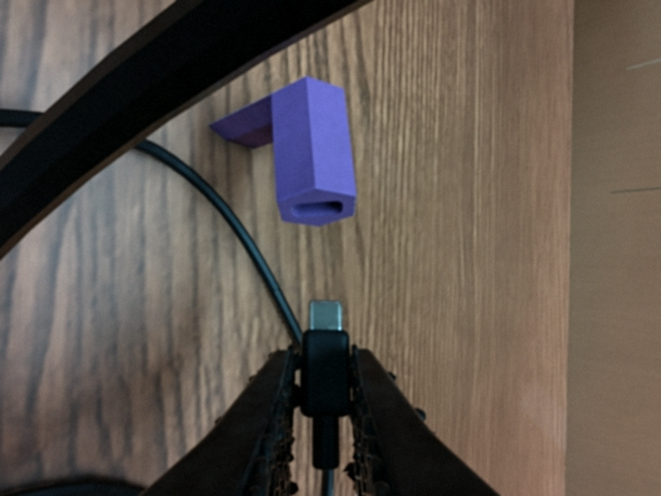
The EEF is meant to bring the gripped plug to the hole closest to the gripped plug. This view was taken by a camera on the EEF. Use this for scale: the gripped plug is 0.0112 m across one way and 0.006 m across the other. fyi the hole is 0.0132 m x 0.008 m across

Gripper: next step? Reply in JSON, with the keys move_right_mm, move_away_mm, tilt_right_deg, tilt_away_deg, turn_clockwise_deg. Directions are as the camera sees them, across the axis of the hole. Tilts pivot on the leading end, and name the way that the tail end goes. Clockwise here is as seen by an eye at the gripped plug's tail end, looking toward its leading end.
{"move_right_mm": 0.0, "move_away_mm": -0.5, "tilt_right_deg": 4, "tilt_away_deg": -1, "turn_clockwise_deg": -11}

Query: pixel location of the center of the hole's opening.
(317, 209)

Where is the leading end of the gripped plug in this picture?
(324, 300)

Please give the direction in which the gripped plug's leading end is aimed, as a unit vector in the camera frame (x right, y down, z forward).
[-0.01, -0.94, 0.33]

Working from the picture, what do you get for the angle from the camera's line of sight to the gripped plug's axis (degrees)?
77.5

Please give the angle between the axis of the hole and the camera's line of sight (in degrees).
64.1

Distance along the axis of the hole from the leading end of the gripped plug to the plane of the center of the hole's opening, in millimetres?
23.8 mm

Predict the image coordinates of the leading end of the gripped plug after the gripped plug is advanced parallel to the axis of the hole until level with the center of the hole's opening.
(317, 210)

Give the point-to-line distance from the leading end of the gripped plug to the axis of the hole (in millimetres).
0.5
